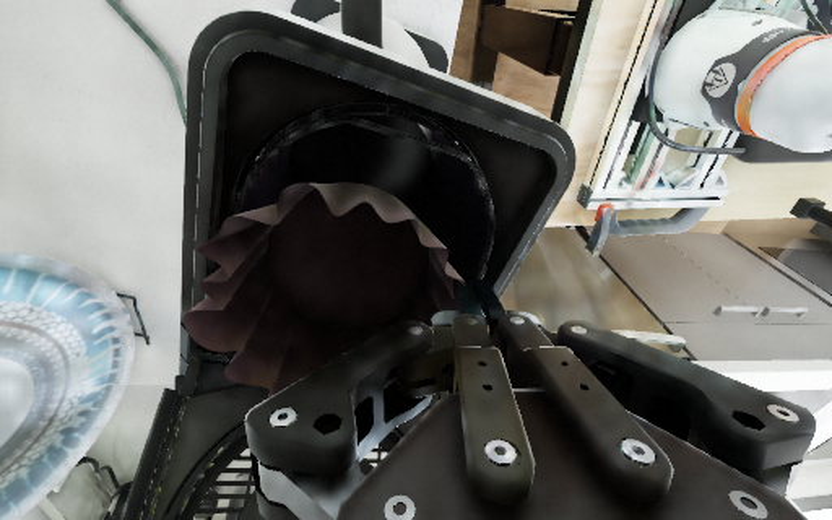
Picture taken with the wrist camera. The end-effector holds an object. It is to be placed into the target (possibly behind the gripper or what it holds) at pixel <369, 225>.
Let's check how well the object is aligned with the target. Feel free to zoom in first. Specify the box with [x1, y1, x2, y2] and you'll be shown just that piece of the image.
[30, 0, 500, 470]
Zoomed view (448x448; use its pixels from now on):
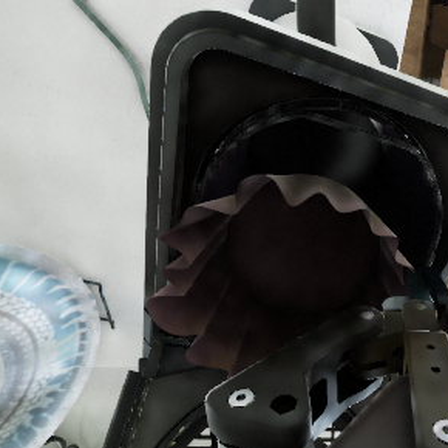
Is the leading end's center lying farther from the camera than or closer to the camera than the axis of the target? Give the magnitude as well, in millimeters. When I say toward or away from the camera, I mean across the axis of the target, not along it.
Farther, 17.0 mm
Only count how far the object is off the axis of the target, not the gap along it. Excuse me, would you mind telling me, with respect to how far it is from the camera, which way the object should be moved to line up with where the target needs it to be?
Nearer the camera
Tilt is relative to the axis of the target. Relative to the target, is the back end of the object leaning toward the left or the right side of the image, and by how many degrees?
Toward the left side, 2.4 degrees
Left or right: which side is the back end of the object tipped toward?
Left
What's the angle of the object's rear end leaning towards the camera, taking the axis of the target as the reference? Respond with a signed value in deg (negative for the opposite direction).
12.5
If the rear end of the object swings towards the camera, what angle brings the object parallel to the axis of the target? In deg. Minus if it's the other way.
-12.5
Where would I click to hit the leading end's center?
x=305, y=249
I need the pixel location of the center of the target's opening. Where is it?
x=323, y=214
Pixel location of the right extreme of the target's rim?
x=432, y=211
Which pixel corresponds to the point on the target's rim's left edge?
x=204, y=218
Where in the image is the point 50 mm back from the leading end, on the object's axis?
x=299, y=293
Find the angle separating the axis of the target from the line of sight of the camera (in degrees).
31.2°
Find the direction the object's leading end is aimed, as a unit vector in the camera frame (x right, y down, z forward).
[-0.11, -0.41, 0.91]
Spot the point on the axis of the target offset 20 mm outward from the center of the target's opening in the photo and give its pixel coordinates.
x=325, y=233
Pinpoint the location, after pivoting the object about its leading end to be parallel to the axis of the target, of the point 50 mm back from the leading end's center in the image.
x=305, y=311
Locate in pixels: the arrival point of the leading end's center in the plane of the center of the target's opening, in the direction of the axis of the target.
x=304, y=238
